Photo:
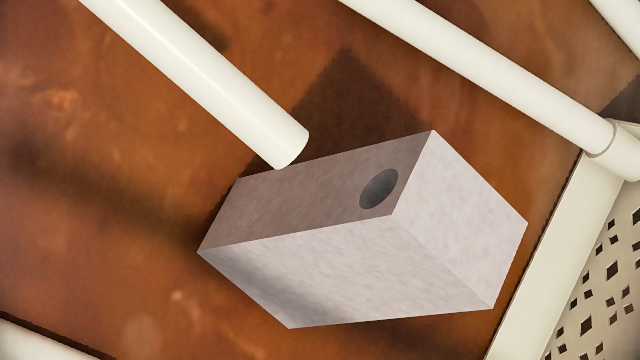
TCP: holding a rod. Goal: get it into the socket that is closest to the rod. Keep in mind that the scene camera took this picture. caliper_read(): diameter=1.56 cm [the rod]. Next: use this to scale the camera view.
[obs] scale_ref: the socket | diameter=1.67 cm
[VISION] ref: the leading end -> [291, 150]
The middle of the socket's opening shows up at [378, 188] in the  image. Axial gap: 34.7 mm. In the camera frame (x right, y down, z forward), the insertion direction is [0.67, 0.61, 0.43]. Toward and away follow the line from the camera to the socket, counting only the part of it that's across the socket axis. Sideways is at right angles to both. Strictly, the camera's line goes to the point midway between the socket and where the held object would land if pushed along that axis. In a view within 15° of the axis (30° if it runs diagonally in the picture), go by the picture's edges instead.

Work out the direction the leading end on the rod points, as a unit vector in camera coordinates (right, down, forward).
[0.71, 0.61, 0.35]
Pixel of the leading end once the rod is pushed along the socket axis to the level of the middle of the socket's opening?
[364, 216]
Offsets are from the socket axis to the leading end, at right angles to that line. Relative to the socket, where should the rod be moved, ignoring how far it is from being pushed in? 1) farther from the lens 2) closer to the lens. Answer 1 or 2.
1
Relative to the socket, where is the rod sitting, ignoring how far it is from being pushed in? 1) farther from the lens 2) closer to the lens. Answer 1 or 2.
2
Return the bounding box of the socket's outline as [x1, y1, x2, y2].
[359, 168, 398, 209]
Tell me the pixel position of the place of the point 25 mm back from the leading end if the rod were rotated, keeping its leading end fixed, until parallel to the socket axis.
[236, 99]
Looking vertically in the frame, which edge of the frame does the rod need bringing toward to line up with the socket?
The top edge
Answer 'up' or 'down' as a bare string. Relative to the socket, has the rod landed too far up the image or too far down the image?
down
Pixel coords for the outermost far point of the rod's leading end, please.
[286, 144]
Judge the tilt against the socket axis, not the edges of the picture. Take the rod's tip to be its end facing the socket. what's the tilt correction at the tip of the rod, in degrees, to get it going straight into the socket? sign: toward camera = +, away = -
-5°
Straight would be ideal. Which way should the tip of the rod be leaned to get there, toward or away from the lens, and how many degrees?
Away from the lens, 5°
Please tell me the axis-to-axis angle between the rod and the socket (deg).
5°
